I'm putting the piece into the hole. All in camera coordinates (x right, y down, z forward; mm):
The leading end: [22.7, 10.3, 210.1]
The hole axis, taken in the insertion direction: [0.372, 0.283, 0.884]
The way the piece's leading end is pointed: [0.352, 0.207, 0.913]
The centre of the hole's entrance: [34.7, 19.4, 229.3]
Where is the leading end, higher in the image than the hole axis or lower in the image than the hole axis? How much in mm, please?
3 mm higher
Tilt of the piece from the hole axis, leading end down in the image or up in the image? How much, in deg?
5 degrees up
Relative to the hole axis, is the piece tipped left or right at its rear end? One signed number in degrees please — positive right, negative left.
+1
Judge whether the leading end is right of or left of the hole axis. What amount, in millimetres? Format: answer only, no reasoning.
3 mm left
